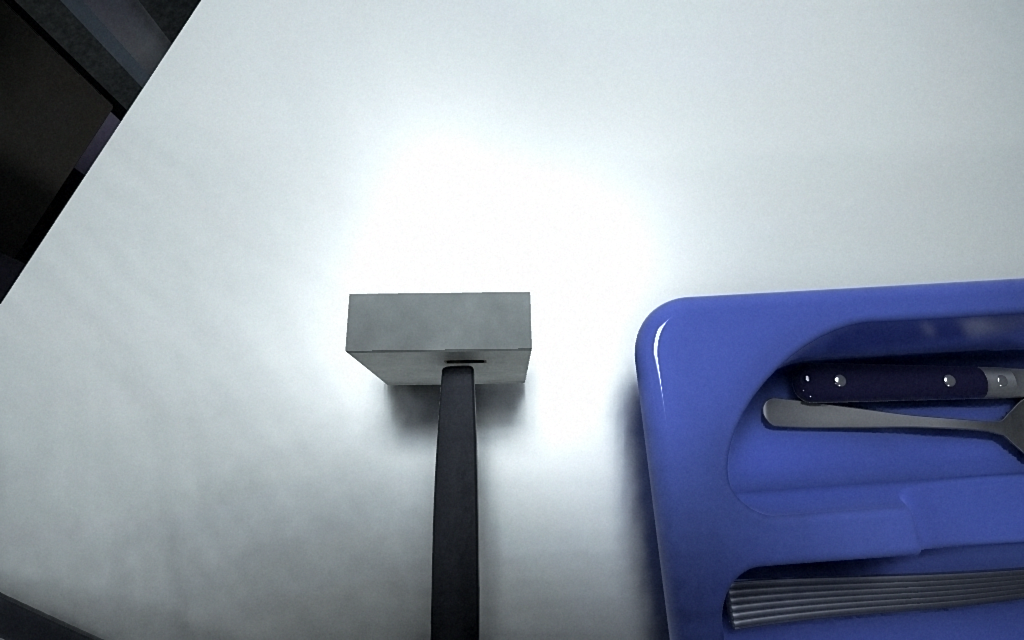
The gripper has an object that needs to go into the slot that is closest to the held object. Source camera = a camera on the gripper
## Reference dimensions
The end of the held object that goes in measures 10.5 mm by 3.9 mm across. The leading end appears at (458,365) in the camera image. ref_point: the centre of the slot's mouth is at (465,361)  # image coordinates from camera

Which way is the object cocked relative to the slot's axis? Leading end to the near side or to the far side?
Far side

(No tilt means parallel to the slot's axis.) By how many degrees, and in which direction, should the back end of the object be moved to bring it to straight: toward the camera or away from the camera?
4.2°, away from the camera

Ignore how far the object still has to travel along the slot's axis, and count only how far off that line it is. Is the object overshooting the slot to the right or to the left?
left

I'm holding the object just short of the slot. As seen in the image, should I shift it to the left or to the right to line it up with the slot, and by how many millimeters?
To the right, 2.2 mm

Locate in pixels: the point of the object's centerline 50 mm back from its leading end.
(455,542)

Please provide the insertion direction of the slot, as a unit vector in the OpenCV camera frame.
[-0.02, -0.96, 0.28]

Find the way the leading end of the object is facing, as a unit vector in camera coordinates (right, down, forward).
[-0.02, -0.94, 0.35]

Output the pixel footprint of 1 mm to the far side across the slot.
0.7

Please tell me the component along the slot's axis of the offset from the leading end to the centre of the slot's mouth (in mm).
1.4 mm

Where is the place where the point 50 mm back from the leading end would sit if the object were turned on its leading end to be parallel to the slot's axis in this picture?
(456,541)

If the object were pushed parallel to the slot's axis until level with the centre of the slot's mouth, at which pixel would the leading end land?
(458,361)

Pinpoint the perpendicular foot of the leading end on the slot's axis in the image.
(465,366)
